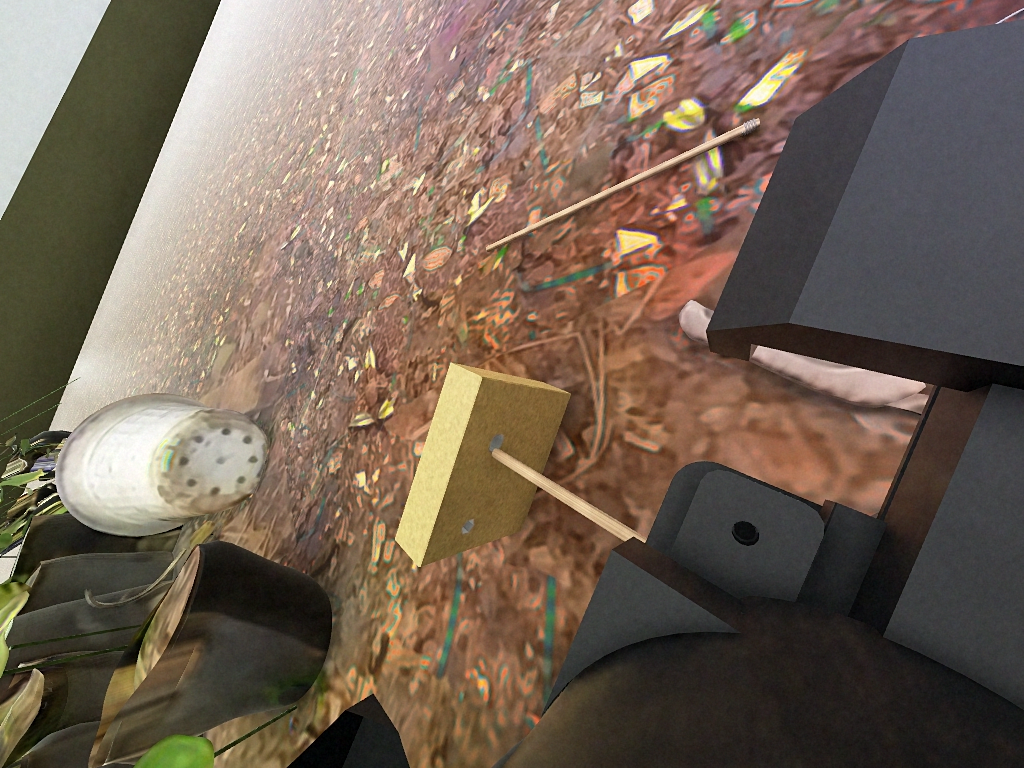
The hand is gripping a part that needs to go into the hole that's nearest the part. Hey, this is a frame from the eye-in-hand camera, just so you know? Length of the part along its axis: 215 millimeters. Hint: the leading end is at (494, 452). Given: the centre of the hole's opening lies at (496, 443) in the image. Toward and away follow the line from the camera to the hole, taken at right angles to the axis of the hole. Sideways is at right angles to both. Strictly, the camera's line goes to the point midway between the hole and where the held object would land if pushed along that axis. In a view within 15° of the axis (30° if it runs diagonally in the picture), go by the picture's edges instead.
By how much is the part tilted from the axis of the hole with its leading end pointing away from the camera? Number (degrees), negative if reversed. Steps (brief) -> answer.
If it were straight, the part would be seen about 55° from end-on
It's seen about 54° from end-on
Its tail end leans 55 - 54 = 1° nearer to the camera, so its leading end points further from the camera
Answer: 1
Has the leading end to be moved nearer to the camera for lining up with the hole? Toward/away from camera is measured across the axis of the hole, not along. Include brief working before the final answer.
Leading end at (494, 452), hole at (496, 443)
Gap along the axis ≈ 3.8 mm
Pushed straight in, it lands at (489, 449)
Its miss has a component of 2.8 px nearer to the camera
Scale that way ≈ 1.12 px/mm
Offset = 2.8 / 1.12 = 2.5 mm
Answer: no
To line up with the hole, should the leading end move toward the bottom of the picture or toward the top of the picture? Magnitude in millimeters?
up, 4.3 mm
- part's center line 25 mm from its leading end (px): (531, 474)
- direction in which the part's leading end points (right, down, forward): [-0.72, -0.31, 0.62]
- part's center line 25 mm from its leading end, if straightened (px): (531, 475)
